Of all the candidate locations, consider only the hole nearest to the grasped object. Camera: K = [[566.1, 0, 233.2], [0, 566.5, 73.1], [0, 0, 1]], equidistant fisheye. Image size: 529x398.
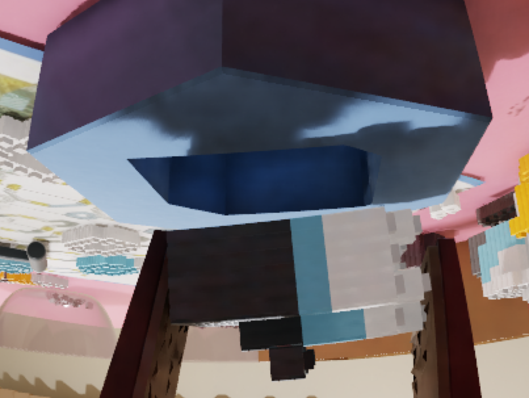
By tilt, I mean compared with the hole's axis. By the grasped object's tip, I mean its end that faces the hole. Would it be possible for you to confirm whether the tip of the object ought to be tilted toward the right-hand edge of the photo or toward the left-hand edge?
It ought to be tilted toward the right-hand edge.
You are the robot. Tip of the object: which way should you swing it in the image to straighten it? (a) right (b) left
a
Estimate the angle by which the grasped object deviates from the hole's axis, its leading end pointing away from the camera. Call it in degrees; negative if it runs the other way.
-3
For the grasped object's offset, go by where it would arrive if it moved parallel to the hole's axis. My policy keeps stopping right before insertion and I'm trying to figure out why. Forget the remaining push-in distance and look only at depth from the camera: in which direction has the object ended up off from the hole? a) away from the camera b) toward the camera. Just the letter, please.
a
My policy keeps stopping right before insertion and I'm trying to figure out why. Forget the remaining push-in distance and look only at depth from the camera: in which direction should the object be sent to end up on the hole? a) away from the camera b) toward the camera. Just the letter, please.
b
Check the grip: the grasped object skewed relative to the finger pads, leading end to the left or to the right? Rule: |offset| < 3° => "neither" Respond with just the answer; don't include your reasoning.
left
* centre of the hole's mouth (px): (265, 187)
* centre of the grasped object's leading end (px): (300, 235)
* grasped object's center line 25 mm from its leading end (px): (311, 353)
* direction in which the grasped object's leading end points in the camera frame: [-0.07, -0.89, 0.45]
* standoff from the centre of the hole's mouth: 1.0 cm
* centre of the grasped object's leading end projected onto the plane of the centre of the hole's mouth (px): (298, 188)
